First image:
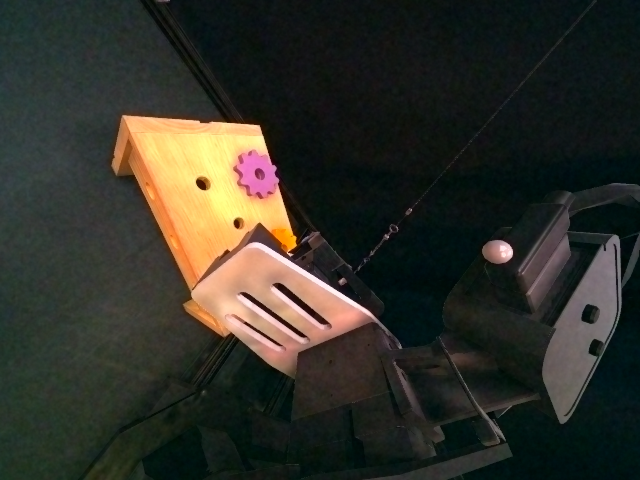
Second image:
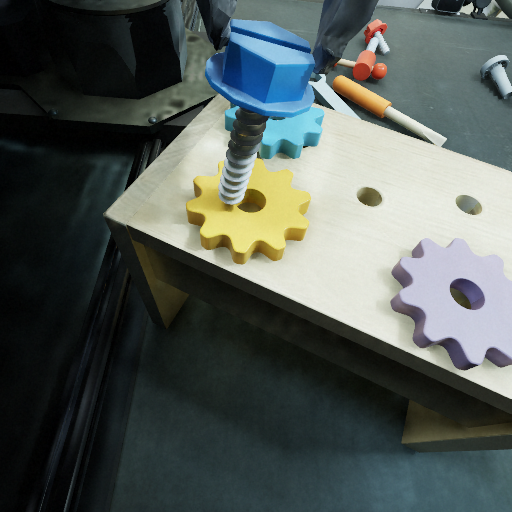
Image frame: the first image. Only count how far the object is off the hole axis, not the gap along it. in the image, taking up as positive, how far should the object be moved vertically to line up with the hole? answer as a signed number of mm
+4 mm

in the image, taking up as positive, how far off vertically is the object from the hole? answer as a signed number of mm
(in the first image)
-4 mm

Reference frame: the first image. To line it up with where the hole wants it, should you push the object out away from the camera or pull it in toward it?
Pull in

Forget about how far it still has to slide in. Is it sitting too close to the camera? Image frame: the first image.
No

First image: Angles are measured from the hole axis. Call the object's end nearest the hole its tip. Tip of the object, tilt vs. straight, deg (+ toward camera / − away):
-11°
